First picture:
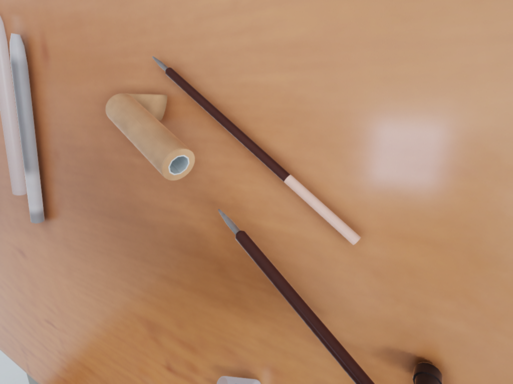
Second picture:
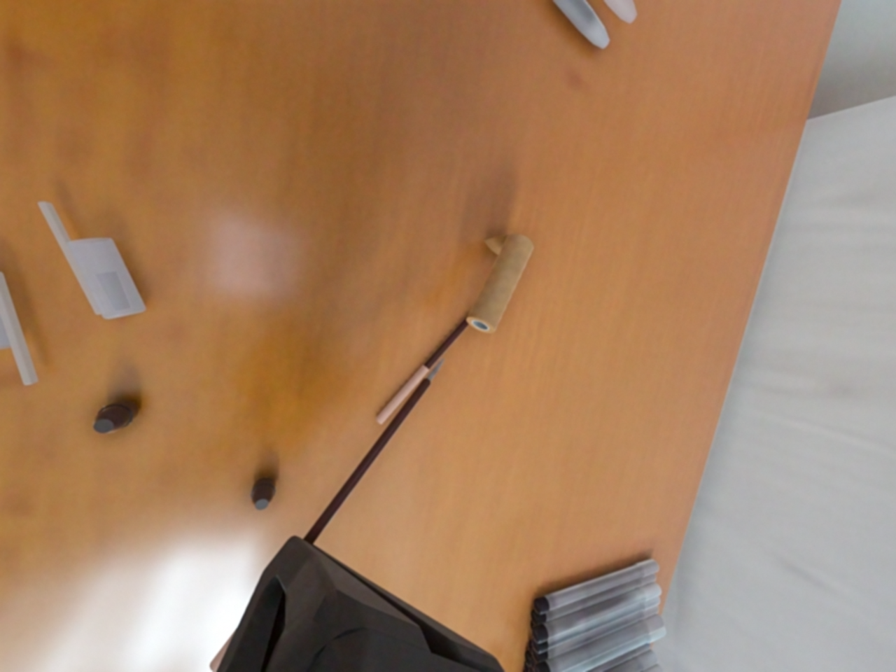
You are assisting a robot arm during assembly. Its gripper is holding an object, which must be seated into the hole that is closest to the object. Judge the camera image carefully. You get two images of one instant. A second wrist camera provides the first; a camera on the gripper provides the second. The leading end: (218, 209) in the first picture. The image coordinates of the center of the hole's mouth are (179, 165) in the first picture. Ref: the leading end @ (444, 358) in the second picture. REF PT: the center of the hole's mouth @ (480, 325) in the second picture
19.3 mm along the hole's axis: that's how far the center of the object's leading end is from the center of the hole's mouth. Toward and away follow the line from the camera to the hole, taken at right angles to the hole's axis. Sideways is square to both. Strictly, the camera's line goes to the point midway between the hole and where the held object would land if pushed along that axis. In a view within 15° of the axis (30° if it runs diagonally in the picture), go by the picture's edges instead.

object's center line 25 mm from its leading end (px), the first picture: (266, 266)
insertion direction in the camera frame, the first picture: [-0.66, -0.58, 0.48]
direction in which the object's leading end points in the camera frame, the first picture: [-0.64, -0.69, 0.35]
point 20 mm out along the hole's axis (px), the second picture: (460, 367)
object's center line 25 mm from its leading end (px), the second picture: (406, 408)
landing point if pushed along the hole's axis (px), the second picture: (464, 318)
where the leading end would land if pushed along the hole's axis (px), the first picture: (186, 177)
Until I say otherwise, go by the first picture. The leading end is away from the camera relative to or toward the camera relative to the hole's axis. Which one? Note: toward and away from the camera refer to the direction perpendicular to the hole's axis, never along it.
away
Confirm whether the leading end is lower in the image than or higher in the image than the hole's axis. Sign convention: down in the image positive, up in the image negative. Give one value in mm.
1
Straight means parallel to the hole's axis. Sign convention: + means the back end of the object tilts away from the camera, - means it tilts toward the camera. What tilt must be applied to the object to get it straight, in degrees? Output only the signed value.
-9
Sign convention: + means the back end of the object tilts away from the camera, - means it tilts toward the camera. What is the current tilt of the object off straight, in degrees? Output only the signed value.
+9
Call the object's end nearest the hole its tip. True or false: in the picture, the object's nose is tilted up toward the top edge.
True
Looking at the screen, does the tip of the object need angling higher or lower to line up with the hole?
Lower
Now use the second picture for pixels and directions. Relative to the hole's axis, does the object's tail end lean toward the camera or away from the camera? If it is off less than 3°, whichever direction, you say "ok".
ok
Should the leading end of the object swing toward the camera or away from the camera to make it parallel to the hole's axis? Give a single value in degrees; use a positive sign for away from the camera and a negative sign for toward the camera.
-1
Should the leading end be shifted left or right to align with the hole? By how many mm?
7 mm right
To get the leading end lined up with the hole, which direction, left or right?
right
